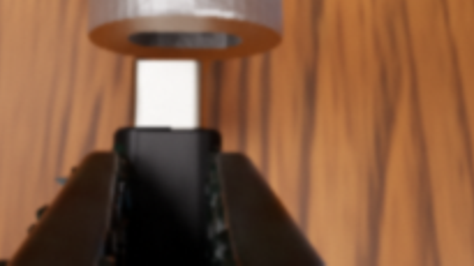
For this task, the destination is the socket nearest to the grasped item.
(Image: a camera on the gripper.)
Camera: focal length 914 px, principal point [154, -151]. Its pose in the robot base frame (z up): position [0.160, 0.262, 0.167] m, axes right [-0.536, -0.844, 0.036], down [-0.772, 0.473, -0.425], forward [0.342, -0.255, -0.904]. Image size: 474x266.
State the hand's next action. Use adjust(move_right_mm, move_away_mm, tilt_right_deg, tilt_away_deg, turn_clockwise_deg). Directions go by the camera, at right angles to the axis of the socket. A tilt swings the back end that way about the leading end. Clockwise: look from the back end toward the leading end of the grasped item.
adjust(1.8, -3.3, 0, -2, 0)

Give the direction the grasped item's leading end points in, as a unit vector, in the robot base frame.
[0.84, -0.55, 0.03]

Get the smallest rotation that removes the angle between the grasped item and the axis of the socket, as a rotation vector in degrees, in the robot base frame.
[1, 1, 0]

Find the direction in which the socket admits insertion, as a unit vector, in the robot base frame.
[0.83, -0.56, 0.00]

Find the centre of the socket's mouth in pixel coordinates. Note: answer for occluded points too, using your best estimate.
[184, 40]

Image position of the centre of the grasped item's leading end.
[168, 62]

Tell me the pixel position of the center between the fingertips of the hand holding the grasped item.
[166, 200]

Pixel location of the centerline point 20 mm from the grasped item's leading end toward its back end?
[166, 254]

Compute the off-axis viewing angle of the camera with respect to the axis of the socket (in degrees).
77 degrees

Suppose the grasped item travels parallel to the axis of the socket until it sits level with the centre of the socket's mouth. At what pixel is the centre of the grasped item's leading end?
[168, 46]

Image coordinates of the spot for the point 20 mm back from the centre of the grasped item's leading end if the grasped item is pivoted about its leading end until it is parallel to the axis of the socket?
[165, 253]
